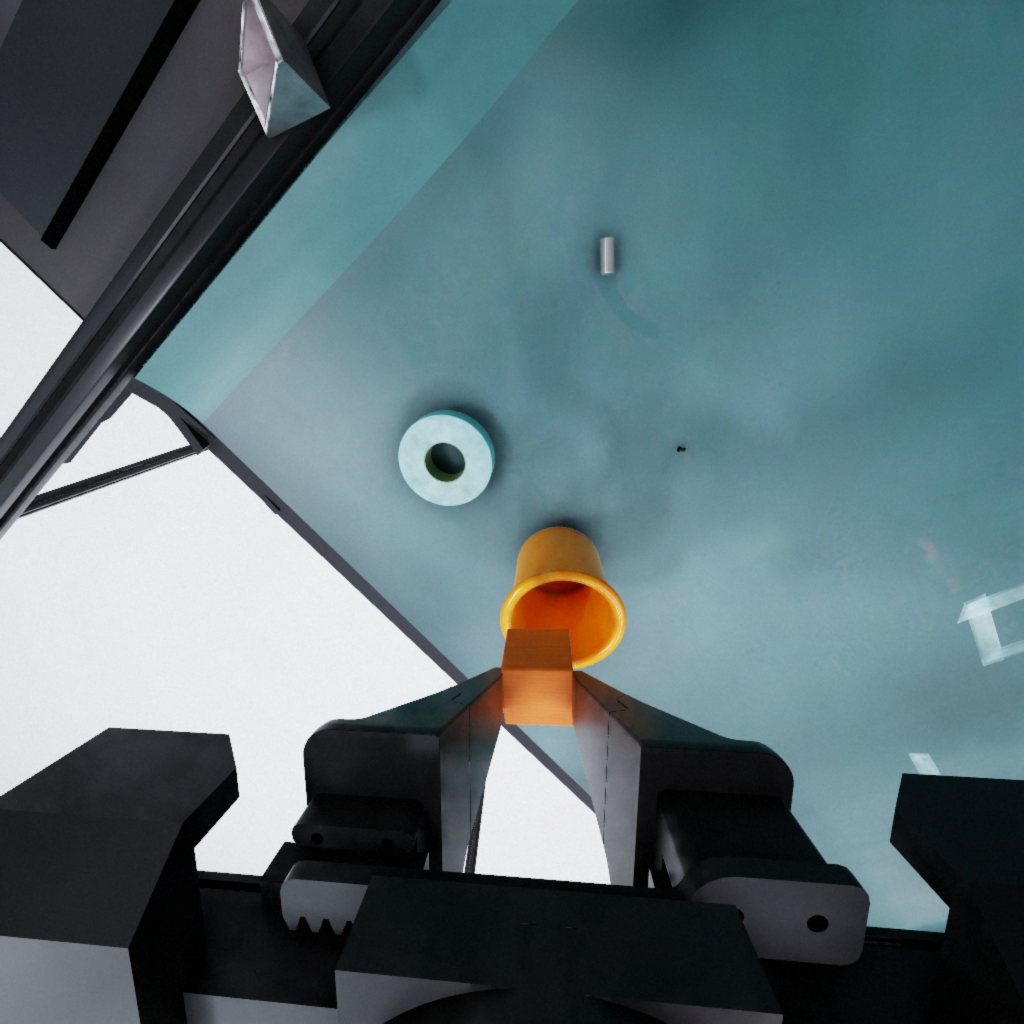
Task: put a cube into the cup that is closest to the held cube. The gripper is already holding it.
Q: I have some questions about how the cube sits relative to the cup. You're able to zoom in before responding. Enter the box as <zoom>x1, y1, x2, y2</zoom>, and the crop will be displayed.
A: <zoom>410, 460, 690, 740</zoom>
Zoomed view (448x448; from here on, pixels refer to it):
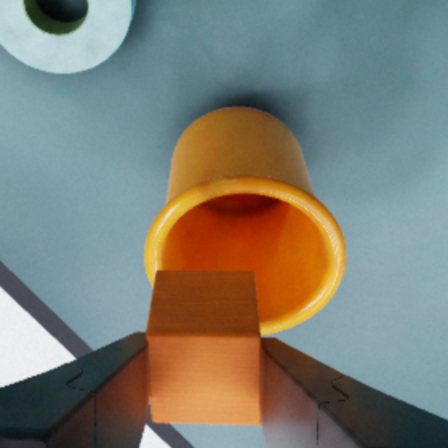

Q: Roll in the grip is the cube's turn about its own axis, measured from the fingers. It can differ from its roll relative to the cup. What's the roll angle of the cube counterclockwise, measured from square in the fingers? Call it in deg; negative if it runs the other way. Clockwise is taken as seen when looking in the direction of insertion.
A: +3

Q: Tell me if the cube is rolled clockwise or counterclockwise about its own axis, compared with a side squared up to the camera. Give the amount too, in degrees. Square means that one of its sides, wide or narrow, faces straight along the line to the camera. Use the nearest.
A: Counterclockwise, 4°

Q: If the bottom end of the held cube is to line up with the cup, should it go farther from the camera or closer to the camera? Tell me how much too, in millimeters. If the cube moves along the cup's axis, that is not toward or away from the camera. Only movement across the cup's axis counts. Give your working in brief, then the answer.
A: Leading end at (206, 310), cup at (244, 264)
Gap along the axis ≈ 22.8 mm
Pushed straight in, it lands at (206, 252)
Its miss has a component of 13.1 px closer to the camera
Scale that way ≈ 2.66 px/mm
Offset = 13.1 / 2.66 = 4.9 mm
Answer: Farther, 4.9 mm

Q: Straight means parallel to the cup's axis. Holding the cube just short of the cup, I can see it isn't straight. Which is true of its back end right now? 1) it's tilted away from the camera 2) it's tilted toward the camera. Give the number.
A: 2
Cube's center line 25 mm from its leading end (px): (204, 381)
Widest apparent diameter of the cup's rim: 172 px
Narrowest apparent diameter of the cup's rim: 133 px
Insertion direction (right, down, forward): [0.07, -0.42, 0.90]
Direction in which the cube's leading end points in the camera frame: [0.09, -0.30, 0.95]
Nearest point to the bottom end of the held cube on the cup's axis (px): (248, 323)
